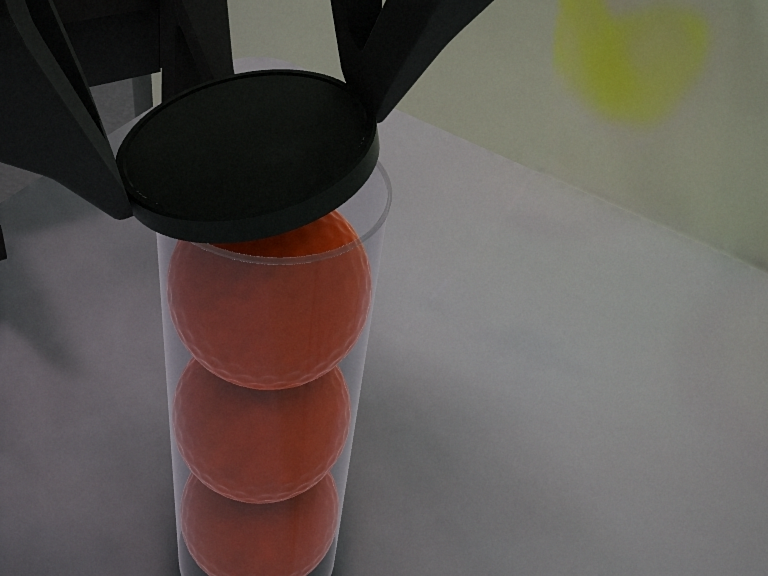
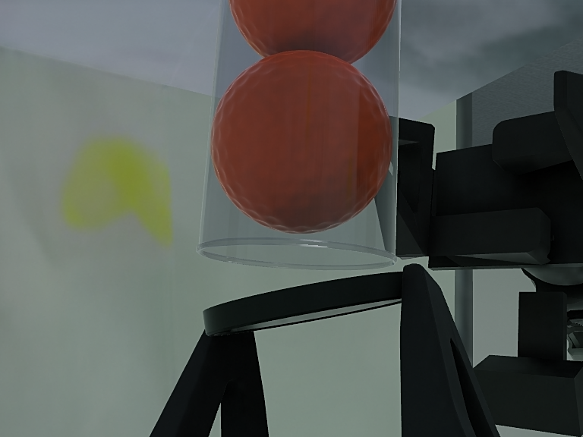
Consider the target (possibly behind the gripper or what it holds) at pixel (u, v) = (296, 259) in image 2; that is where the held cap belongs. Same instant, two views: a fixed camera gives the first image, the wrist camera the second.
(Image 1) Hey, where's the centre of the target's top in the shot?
[273, 180]

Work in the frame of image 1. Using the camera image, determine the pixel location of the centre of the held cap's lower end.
[251, 159]

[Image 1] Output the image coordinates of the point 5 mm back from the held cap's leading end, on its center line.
[245, 136]

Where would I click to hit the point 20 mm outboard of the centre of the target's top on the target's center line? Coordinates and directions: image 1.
[277, 89]

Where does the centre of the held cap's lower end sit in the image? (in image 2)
[310, 294]

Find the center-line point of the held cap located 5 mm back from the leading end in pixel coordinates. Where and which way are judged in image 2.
[314, 316]

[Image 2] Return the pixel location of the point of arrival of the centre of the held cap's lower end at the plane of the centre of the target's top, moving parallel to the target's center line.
[311, 257]

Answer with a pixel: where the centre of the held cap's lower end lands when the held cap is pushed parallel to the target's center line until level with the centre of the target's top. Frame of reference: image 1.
[250, 195]

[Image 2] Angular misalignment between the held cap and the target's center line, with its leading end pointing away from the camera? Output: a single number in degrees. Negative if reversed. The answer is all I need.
1.4

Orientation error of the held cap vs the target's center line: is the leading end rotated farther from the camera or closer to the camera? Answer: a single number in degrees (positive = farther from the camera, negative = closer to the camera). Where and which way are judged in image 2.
1.4

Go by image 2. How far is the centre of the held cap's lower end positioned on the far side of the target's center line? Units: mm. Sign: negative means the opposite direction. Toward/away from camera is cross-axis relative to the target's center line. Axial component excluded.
-5.4

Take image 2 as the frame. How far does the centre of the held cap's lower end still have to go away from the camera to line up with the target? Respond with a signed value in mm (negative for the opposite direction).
5.4

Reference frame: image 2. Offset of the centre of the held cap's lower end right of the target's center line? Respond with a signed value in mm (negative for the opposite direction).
3.5

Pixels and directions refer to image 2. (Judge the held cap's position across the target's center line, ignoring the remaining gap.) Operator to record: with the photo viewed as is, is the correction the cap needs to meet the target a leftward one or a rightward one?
Leftward
